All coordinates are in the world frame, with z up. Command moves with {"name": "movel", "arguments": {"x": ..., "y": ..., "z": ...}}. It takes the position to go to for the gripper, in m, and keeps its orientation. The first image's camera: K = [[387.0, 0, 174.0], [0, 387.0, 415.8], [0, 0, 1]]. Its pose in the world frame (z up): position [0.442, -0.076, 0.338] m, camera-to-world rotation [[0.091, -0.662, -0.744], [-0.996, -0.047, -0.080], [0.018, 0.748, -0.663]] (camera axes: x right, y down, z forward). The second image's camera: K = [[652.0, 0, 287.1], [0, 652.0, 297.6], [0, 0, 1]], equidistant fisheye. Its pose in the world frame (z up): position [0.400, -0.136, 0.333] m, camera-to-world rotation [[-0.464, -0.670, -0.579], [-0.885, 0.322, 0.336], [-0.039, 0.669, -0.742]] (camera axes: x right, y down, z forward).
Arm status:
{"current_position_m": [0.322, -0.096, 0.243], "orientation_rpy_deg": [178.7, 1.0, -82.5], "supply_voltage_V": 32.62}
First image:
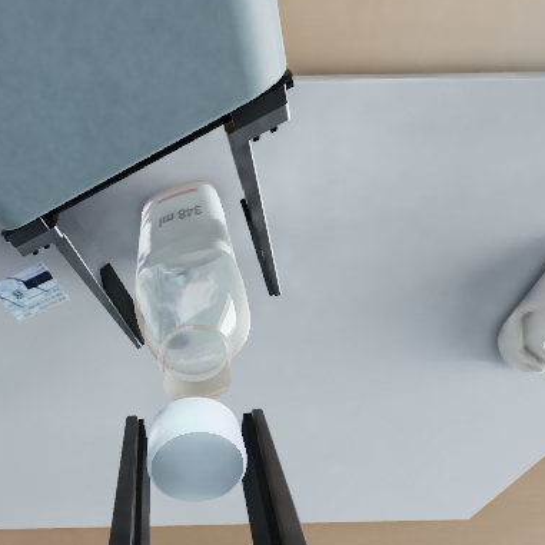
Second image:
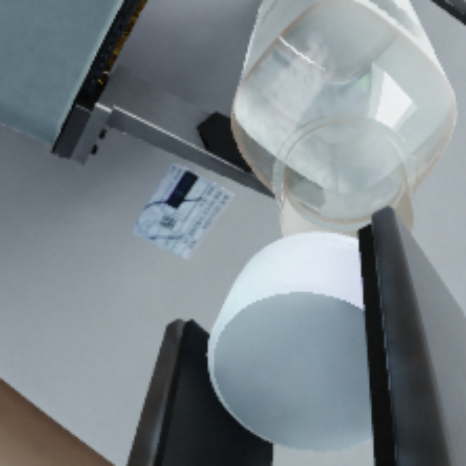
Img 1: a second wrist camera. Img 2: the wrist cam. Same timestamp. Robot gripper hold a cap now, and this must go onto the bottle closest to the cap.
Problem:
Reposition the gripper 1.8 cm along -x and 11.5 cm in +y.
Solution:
{"name": "movel", "arguments": {"x": 0.304, "y": 0.019, "z": 0.243}}
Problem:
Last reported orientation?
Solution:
[178.7, 1.0, -82.5]
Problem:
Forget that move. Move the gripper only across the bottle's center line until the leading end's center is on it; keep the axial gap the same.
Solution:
{"name": "movel", "arguments": {"x": 0.317, "y": -0.100, "z": 0.243}}
